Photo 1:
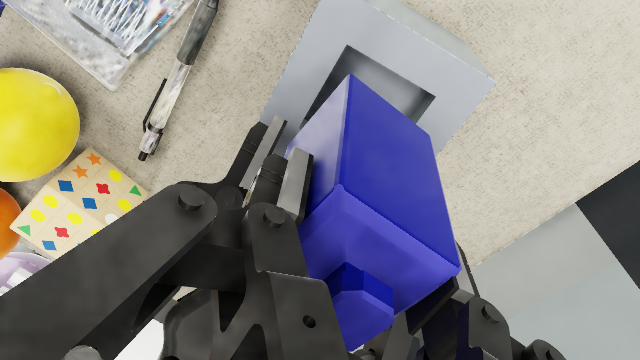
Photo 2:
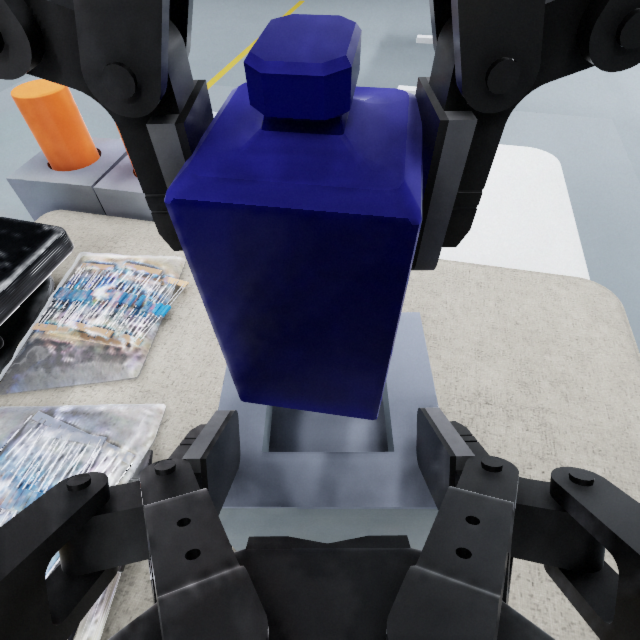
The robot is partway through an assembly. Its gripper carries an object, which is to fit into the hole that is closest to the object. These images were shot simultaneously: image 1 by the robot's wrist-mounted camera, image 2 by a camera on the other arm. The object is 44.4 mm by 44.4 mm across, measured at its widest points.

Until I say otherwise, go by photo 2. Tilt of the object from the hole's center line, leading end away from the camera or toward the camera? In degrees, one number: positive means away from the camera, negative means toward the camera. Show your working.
If it were straight, the object would be seen about 36° from end-on
It's seen about 33° from end-on
Its back end leans 36 - 33 = 3° toward the camera, so its leading end points away from the camera
So: +3
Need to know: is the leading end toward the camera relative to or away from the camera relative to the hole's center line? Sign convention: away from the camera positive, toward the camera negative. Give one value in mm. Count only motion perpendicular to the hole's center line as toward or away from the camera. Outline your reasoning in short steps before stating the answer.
Photo 2: leading end at (318, 353), hole at (327, 393)
Photo 1: leading end at (357, 141), hole at (364, 113)
Let g be the gap along the axis, d the offset away from photo 2's camera, and s the offset to the right in photo 2
s ≈ -3.1 mm
In photo 2 it looks 13.8 mm out along the axis: 0.5 g + 0.87 d + 0.02 s = 13.8
In photo 1 it looks 11.8 mm out along the axis: 0.39 g - 0.78 d + 0.48 s = 11.8
Solving: g = 30.7 mm, d = -1.7 mm
So: -1.7
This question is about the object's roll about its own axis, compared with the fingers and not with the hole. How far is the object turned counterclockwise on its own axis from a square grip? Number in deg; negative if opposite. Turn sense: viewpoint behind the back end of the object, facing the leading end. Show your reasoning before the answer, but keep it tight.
Across its leading end, its midline runs from (256, 345) to (382, 361)
Square in the fingers, that would run from (254, 355) to (381, 352)
So it's rolled about 10° clockwise
So: -10
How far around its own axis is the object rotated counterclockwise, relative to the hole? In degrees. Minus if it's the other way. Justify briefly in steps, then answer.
Across its leading end, its midline runs from (256, 345) to (382, 361)
Matched to the hole, that would run from (255, 353) to (381, 353)
So it's rolled about 9° clockwise
So: -9
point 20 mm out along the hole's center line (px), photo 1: (365, 130)
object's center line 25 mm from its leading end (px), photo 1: (355, 173)
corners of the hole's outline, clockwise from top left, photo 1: (346, 43), (436, 96), (379, 173), (297, 129)
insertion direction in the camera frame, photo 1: [0.08, -0.52, 0.85]
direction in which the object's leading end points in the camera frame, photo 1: [0.09, -0.56, 0.82]
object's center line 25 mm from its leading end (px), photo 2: (316, 308)
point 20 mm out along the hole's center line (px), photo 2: (327, 366)
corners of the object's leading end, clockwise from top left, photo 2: (271, 299), (385, 311), (377, 422), (239, 402)
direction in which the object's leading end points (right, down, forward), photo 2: [0.02, 0.61, 0.79]
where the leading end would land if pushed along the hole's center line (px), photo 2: (320, 397)
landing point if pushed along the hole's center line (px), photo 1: (357, 113)
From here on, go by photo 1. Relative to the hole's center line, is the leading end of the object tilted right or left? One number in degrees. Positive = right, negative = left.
+1
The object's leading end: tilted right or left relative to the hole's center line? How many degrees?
1 degree right
